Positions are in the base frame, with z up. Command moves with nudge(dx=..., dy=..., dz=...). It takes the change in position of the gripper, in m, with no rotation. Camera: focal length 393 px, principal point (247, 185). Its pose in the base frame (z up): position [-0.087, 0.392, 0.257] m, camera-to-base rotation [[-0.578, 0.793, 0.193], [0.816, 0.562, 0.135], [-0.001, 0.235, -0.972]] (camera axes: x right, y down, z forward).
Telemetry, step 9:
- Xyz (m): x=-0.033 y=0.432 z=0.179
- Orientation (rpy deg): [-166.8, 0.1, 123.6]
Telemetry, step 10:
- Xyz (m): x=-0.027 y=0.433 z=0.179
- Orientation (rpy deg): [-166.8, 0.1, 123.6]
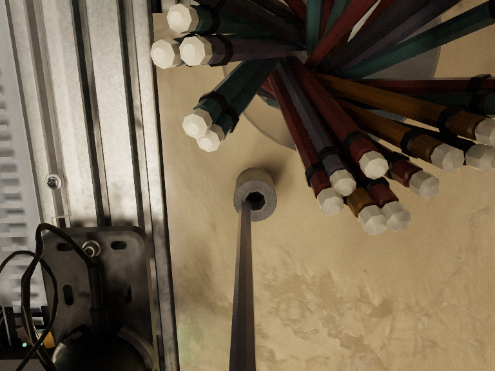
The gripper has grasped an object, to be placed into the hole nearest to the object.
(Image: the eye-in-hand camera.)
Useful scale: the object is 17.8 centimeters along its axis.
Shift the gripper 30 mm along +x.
nudge(dx=0.030, dy=0.000, dz=0.000)
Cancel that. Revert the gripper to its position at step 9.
nudge(dx=-0.006, dy=-0.001, dz=0.000)
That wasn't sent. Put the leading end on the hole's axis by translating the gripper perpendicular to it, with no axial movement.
nudge(dx=-0.006, dy=0.004, dz=0.000)
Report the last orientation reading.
[-166.8, 0.1, 123.6]
